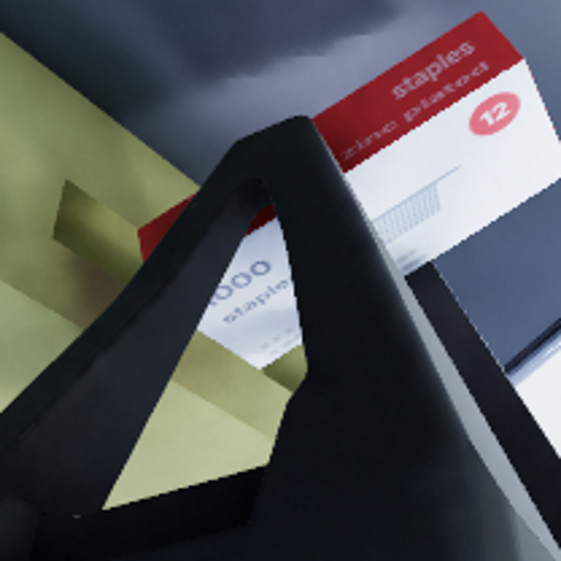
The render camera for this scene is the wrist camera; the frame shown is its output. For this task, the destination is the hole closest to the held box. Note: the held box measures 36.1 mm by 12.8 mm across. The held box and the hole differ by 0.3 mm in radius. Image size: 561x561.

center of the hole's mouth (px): x=132, y=256
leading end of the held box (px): x=200, y=303
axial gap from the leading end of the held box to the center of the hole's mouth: 12.0 mm
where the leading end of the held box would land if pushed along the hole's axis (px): x=148, y=335
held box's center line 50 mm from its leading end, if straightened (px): x=440, y=155
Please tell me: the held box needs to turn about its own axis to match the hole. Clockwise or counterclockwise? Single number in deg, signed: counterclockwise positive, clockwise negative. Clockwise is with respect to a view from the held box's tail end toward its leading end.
-11
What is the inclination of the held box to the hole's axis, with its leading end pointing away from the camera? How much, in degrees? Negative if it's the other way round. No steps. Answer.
-13
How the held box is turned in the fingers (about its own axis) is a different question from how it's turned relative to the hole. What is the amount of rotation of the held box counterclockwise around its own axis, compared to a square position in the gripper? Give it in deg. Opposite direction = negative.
+15
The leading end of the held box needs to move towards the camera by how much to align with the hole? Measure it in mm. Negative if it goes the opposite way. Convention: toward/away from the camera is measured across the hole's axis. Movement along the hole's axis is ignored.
-5.8
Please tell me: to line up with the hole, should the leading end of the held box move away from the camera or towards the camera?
away
